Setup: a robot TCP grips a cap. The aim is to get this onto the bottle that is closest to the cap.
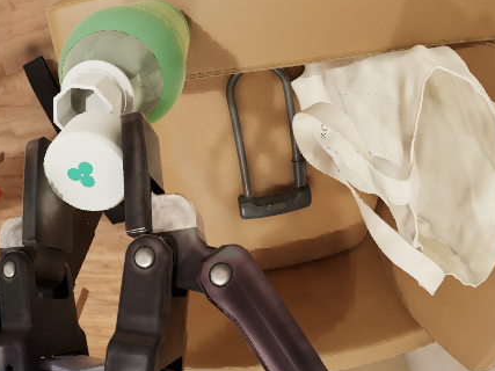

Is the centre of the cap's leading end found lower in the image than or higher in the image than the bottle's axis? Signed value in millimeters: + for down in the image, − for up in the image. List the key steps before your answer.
Leading end at (100, 149), bottle at (81, 114)
Gap along the axis ≈ 4.6 mm
Pushed straight on, it lands at (103, 143)
Its miss has a component of 27.1 px down in the image
Scale that way ≈ 2.43 px/mm
Offset = 27.1 / 2.43 = 11.2 mm
So: 11.2
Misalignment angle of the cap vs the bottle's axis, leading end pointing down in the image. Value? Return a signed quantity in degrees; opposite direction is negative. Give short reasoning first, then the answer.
Leading end at (100, 149)
10 mm back along its center line: (92, 162)
If it were straight, that would be at (92, 162)
The difference has a component of 0.2 px up in the image
At about 2.53 px/mm, that's 0.2 / 2.53 = 0.1 mm
Its tail end leans asin(0.1 / 10) = 1° that way, so its leading end points down in the image
So: 1
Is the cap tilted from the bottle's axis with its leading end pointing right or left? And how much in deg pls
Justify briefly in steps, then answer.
Leading end at (100, 149)
10 mm back along its center line: (92, 162)
If it were straight, that would be at (92, 162)
The difference has a component of 0.6 px right
At about 2.83 px/mm, that's 0.6 / 2.83 = 0.2 mm
Its tail end leans asin(0.2 / 10) = 1° that way, so its leading end points left
So: 1° left
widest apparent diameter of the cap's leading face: 81 px
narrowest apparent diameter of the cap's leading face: 70 px
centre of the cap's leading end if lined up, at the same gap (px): (77, 119)
